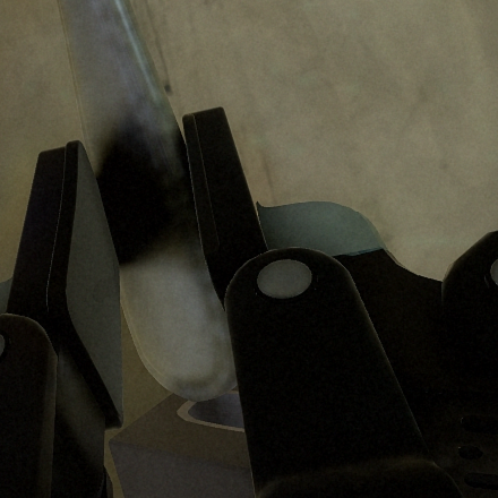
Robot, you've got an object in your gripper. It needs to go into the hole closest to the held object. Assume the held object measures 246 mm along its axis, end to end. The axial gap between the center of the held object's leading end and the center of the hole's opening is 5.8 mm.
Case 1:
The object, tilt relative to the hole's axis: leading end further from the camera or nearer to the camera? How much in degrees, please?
Nearer, 1°
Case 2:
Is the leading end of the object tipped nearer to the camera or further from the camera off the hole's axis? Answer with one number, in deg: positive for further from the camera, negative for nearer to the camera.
-1
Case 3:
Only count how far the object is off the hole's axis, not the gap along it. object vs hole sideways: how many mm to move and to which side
7.4 mm, right
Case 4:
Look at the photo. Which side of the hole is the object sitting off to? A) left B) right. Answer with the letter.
A
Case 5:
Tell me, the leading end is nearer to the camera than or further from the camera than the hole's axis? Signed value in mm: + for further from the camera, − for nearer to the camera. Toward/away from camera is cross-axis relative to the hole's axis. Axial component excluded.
-1.9
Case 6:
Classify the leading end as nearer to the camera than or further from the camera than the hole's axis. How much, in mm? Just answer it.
Nearer, 1.9 mm
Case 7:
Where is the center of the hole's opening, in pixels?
(256, 411)
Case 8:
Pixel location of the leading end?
(203, 396)
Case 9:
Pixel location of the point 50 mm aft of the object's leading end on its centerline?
(113, 87)
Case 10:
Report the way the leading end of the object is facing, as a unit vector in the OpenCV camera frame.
[0.28, 0.96, 0.03]
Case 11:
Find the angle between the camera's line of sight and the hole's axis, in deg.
65°
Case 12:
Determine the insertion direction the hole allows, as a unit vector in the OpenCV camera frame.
[0.28, 0.96, 0.03]
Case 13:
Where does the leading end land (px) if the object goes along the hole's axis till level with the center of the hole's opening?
(213, 431)
